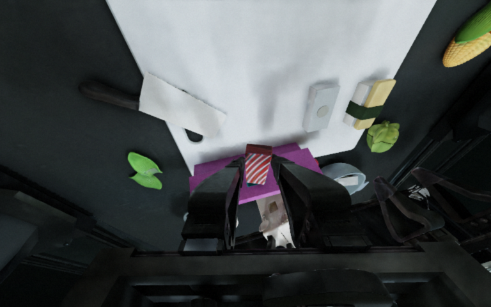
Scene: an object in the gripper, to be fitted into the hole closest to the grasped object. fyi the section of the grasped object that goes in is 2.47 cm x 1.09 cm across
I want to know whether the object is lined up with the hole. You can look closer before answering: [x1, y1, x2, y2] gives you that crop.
[190, 120, 290, 220]
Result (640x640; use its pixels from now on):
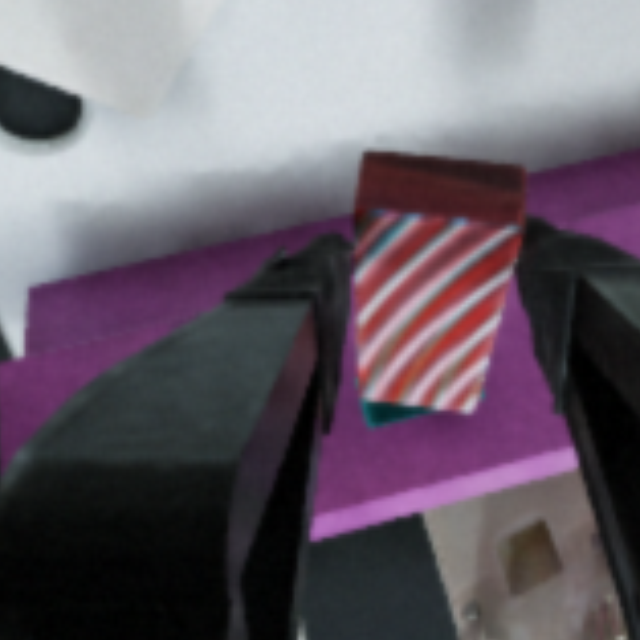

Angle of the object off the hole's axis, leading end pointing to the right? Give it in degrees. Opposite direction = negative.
-1

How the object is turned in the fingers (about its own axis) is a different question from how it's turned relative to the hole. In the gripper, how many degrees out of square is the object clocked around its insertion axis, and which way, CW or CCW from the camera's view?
9° CW

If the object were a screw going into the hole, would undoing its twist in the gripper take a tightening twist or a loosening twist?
It would take a loosening twist of 9 degrees.

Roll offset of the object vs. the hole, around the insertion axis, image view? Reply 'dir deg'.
cw 22

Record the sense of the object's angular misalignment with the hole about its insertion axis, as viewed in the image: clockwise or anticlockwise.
clockwise

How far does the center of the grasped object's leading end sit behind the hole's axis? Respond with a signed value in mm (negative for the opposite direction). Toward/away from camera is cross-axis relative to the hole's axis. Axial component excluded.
-5.1

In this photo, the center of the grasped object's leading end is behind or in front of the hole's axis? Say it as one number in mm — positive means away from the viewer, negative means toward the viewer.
-5.1

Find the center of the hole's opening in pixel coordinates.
(419, 387)

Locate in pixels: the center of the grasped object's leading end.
(418, 382)

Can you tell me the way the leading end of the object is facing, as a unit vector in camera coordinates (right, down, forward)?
[0.01, 0.53, 0.85]

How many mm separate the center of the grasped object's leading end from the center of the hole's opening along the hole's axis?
Can't tell exactly at this size: about 0 to 23 mm. A closer look would settle it.

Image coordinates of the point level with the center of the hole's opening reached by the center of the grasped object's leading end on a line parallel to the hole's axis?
(417, 409)
